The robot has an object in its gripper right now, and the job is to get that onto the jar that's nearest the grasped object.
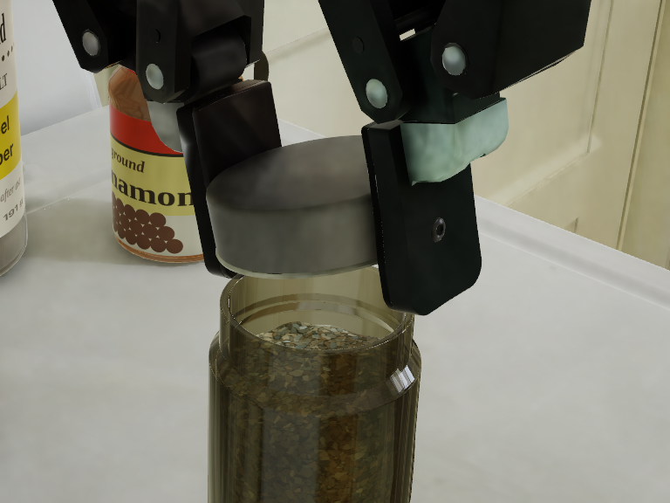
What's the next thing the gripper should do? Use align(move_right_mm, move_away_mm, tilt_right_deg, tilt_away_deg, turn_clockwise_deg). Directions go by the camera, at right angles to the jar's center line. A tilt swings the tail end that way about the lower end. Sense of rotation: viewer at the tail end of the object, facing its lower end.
align(-1.6, -4.2, 12, -7, 0)
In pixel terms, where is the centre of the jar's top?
(317,301)
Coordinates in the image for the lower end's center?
(328,234)
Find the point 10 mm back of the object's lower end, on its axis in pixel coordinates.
(320,187)
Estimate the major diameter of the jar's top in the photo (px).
195
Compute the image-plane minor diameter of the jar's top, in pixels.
99
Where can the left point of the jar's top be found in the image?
(219,296)
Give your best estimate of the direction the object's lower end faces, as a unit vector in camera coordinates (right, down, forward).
[0.16, 0.92, 0.35]
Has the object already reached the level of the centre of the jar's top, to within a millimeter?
no
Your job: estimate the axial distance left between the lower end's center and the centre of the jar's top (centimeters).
1.3
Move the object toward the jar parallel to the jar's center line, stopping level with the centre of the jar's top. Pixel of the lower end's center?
(325,291)
